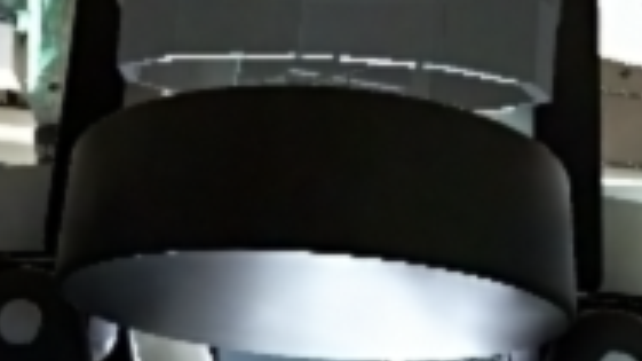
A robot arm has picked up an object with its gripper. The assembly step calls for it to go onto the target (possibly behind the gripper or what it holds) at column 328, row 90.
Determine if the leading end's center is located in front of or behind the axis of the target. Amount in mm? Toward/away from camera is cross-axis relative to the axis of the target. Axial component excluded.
Hard to tell from this view: somewhere between 7.0 mm in front and 6.0 mm behind. I'd look again from closer, or from another side.
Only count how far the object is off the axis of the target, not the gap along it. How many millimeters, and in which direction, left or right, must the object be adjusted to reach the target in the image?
0.7 mm, right
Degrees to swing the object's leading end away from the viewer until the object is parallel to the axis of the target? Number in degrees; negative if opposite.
-19.6
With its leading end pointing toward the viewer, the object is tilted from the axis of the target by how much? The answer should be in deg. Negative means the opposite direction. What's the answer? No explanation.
-19.6
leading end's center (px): (314, 189)
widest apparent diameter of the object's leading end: 495 px
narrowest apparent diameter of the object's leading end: 174 px
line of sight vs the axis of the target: 83.1°
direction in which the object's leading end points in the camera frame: [0.09, -0.92, 0.37]
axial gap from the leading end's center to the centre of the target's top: 10.5 mm
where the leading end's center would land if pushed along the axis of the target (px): (321, 90)
